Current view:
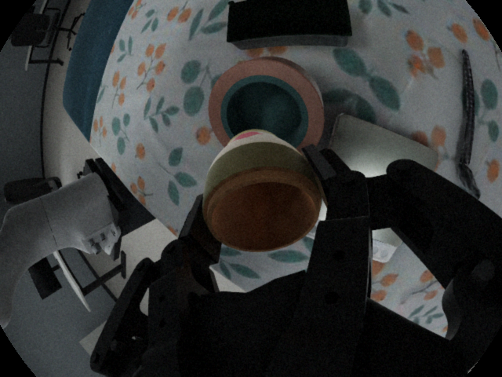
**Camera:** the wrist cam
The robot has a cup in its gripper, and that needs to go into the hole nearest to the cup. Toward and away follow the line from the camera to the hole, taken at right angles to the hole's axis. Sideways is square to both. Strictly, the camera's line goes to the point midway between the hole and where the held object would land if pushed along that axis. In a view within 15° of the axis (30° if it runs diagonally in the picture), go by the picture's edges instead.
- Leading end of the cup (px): [254, 156]
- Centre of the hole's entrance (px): [262, 119]
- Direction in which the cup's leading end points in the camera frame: [-0.07, -0.65, 0.75]
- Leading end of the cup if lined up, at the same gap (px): [251, 137]
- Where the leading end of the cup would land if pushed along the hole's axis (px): [264, 136]
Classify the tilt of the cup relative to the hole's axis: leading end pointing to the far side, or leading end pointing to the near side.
Far side
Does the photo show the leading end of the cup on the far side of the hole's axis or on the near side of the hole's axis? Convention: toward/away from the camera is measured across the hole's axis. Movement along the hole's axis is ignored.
Far side
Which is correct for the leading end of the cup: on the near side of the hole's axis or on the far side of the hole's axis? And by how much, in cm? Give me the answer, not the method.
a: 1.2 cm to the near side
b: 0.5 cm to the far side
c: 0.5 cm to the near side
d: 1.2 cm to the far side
d
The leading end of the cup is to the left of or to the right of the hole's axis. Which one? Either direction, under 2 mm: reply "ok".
Right
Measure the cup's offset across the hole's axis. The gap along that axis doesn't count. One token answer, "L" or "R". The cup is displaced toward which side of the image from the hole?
R
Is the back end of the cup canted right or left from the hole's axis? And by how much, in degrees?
Right, 18 degrees
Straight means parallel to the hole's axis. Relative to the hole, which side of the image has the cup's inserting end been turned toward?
Left
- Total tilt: 20 degrees
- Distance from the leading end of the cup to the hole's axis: 1.4 cm
